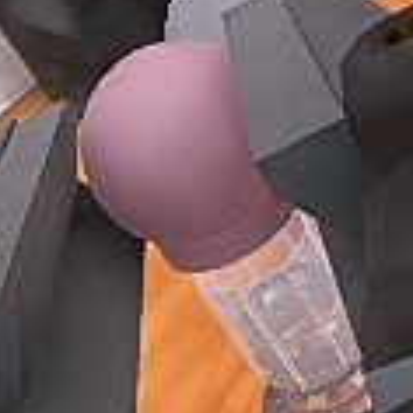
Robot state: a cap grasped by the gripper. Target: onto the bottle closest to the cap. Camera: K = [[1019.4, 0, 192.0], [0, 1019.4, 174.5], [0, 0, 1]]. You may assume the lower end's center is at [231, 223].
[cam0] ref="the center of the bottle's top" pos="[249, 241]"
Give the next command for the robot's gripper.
Swing the cap's back end 8.1 degrees nearer to the camera, pivoting on its lower end. Shift the cap 0.8 mm to the right. Then guide it straight on.

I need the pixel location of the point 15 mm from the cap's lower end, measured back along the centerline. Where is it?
[175, 130]

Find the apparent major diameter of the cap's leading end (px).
150

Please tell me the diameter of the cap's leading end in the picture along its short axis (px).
71

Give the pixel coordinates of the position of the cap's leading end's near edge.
[251, 255]

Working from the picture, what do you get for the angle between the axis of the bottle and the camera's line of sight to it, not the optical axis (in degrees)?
52.4

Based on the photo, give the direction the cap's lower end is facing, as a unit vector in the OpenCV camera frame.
[0.47, 0.78, 0.42]

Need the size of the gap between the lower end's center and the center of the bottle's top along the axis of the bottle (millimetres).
4.0

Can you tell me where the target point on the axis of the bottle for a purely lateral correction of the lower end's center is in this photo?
[236, 220]

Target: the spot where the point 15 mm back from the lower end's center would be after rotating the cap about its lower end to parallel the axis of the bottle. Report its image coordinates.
[176, 139]

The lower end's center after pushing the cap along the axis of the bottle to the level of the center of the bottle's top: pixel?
[244, 244]

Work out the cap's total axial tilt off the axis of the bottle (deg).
8.3
